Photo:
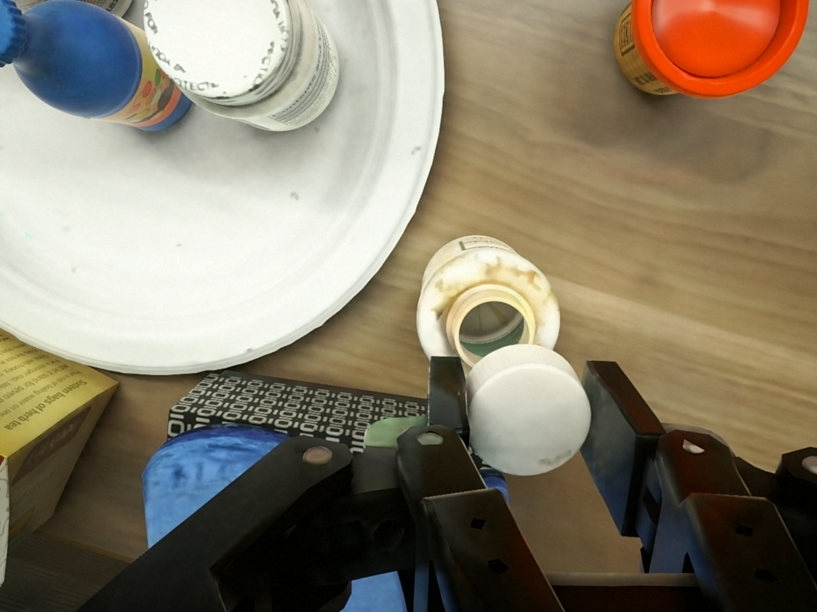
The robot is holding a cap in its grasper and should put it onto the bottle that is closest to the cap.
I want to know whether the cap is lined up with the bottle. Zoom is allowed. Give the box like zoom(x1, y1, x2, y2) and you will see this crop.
zoom(460, 250, 690, 480)
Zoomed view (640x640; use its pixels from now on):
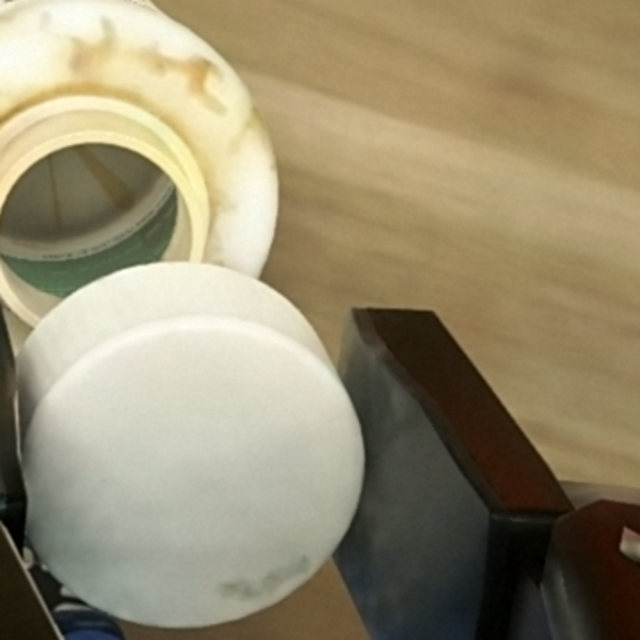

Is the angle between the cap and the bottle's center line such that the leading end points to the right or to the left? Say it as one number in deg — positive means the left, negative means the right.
3

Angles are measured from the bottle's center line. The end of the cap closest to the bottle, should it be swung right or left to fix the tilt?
It should be swung right.

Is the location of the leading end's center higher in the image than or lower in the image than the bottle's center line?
Lower

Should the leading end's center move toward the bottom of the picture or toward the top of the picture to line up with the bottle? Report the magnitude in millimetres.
7.6 mm up

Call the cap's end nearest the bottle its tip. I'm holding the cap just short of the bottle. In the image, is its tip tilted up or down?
Up

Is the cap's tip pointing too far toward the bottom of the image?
No
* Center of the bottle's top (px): (93, 239)
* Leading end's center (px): (166, 416)
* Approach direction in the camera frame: [0.03, -0.17, 0.98]
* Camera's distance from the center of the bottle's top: 20.1 cm

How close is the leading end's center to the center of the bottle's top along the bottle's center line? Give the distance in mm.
Unclear when looking along the axis: roughly 19 to 40 mm. A look from the side would settle it.
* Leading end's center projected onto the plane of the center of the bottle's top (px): (128, 316)
